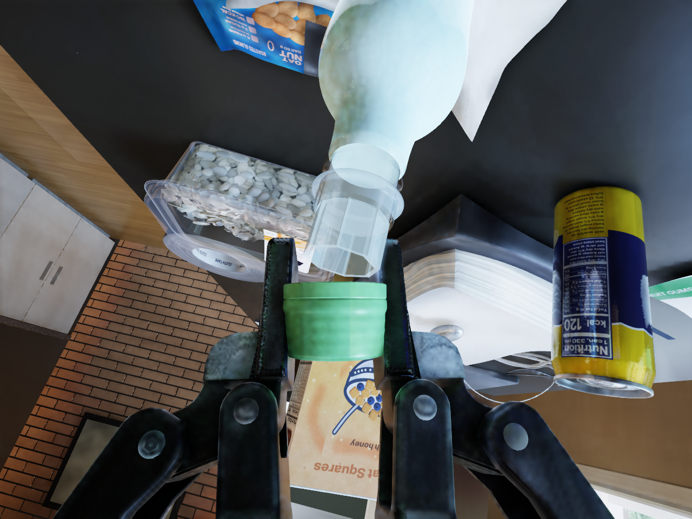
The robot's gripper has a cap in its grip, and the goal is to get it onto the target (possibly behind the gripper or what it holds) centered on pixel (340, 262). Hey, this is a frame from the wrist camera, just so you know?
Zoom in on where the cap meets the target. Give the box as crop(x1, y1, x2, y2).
crop(260, 200, 460, 400)
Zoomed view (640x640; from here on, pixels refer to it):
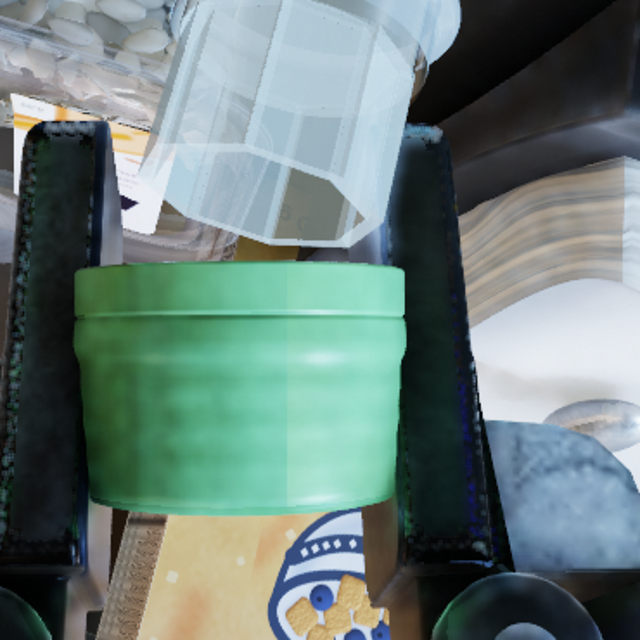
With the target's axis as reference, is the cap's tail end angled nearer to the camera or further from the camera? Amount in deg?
further, 14°
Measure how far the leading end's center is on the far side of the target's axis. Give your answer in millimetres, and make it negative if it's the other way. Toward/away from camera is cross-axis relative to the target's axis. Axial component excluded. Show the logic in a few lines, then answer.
Leading end at (240, 271), target at (258, 198)
Gap along the axis ≈ 6.6 mm
Pushed straight on, it lands at (259, 196)
Its miss has a component of 2.6 px nearer to the camera
Scale that way ≈ 4.46 px/mm
Offset = 2.6 / 4.46 = 0.6 mm
So: -0.6
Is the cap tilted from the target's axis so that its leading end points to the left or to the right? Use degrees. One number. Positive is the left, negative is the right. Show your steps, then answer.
Leading end at (240, 271)
10 mm back along its center line: (240, 398)
If it were straight, that would be at (208, 392)
The difference has a component of 33.0 px to the right
At about 12.92 px/mm, that's 33.0 / 12.92 = 2.6 mm
Its tail end leans asin(2.6 / 10) = 15° that way, so its leading end points to the left
So: 15
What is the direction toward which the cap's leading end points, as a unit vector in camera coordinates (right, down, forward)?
[-0.01, -0.99, 0.13]
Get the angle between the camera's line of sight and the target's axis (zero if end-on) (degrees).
69°
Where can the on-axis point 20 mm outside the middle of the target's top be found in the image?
(195, 436)
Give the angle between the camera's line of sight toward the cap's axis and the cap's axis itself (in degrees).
87°
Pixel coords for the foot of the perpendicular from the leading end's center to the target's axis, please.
(238, 273)
